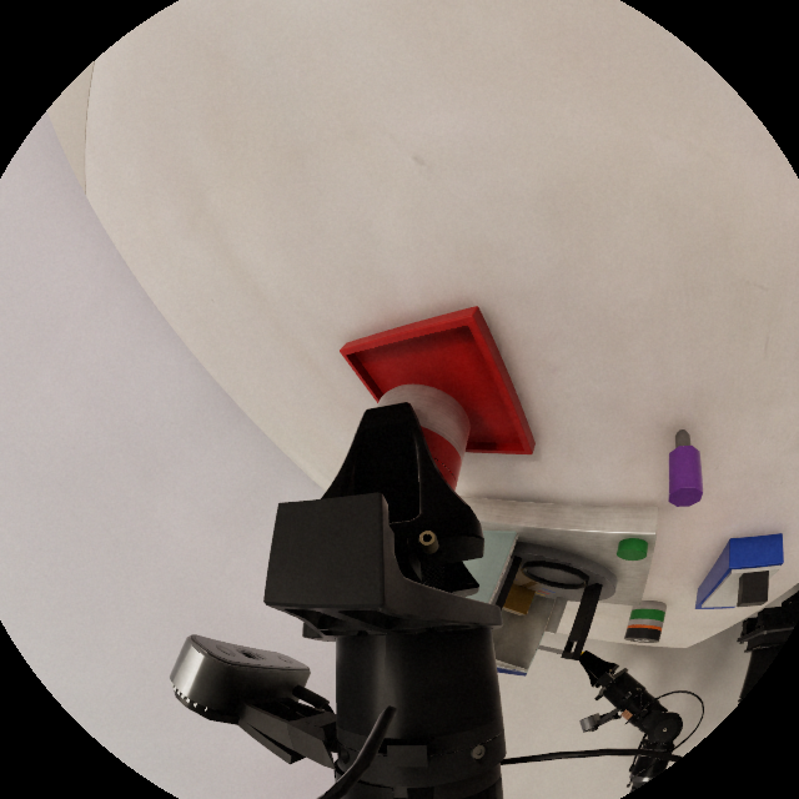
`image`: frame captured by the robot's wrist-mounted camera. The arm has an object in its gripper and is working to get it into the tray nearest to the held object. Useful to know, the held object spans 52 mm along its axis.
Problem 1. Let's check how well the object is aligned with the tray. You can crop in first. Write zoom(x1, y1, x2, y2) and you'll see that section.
zoom(260, 240, 540, 520)
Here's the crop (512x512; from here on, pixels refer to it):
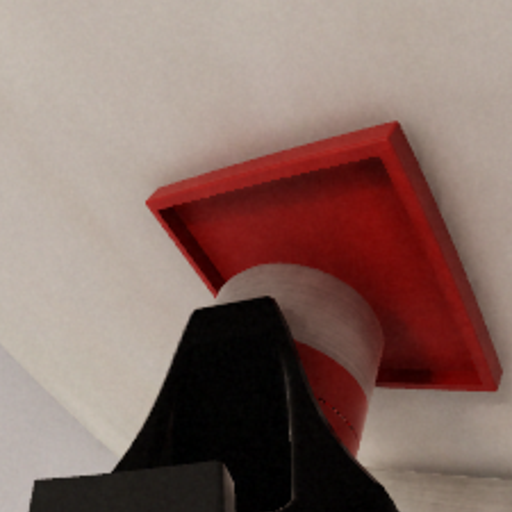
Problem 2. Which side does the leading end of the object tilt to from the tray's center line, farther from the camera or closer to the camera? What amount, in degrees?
Farther, 6°
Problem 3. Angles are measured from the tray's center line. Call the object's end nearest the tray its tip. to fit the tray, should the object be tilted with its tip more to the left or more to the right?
right
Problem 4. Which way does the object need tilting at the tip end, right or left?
Right
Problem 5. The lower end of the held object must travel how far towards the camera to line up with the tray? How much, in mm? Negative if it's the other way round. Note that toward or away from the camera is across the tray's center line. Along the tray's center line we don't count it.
6
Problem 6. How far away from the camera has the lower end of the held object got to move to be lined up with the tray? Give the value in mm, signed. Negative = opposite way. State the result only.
-6
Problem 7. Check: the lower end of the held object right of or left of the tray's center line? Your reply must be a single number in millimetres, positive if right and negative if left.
0
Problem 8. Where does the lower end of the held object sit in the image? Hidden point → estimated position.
(300, 323)
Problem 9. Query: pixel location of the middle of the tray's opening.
(317, 295)
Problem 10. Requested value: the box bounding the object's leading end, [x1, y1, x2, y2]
[221, 261, 382, 374]
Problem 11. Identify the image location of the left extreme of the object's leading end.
(223, 289)
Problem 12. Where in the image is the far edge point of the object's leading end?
(277, 363)
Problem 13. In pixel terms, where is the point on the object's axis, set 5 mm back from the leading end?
(295, 335)
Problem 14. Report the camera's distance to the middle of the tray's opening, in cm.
17.3 cm
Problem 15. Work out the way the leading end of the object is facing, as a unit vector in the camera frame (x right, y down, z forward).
[0.31, -0.70, 0.64]
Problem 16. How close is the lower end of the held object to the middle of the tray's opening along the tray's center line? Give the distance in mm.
8 mm
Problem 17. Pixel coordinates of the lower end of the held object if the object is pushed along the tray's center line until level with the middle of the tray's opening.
(311, 304)
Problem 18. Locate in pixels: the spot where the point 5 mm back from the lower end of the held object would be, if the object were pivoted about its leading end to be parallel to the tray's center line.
(293, 335)
